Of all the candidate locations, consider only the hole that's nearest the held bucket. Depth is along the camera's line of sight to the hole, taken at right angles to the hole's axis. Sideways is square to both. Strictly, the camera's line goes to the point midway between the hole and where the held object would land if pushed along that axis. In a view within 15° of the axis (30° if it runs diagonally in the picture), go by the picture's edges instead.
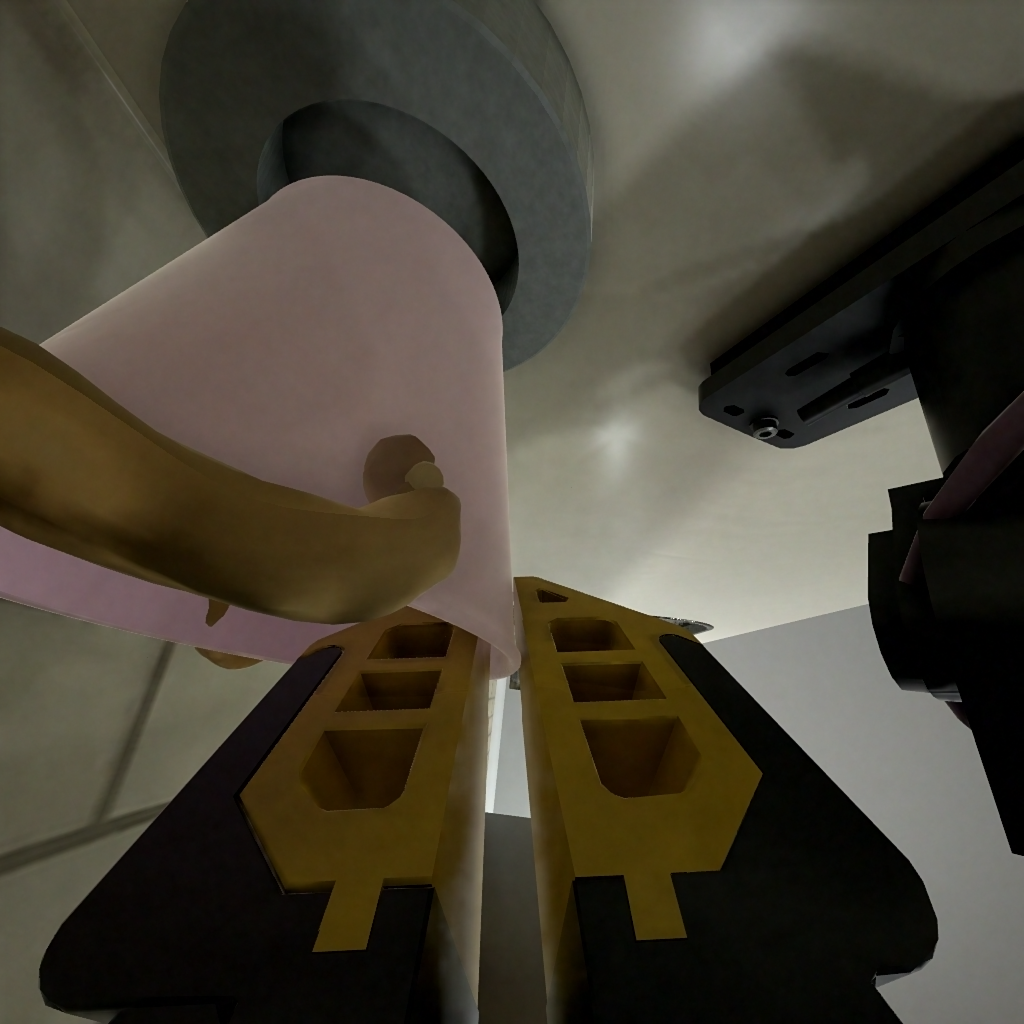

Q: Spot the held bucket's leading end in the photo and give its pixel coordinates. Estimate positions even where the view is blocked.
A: (383, 315)
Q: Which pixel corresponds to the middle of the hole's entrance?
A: (395, 256)
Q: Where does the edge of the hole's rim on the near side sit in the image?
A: (431, 126)
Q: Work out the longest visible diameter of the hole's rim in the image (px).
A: 294
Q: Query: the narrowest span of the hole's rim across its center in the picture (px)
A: 208
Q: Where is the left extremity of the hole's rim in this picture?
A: (256, 188)
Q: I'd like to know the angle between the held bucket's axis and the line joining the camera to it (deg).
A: 43
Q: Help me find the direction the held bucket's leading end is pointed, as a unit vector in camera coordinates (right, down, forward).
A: [0.13, -0.87, 0.48]
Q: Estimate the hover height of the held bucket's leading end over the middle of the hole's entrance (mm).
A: 25
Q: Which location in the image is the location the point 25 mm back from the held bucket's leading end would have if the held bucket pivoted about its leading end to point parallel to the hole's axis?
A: (363, 385)
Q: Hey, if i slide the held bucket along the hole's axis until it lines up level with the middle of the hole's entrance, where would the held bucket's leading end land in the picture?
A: (400, 254)
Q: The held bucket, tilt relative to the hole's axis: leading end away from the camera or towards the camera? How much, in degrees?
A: 6° away
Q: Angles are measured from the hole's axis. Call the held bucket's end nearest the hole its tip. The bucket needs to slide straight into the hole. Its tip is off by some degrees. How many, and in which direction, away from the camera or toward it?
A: 6 degrees, away from the camera.
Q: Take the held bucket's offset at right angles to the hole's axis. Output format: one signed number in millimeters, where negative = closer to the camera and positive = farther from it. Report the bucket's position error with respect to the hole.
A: -2
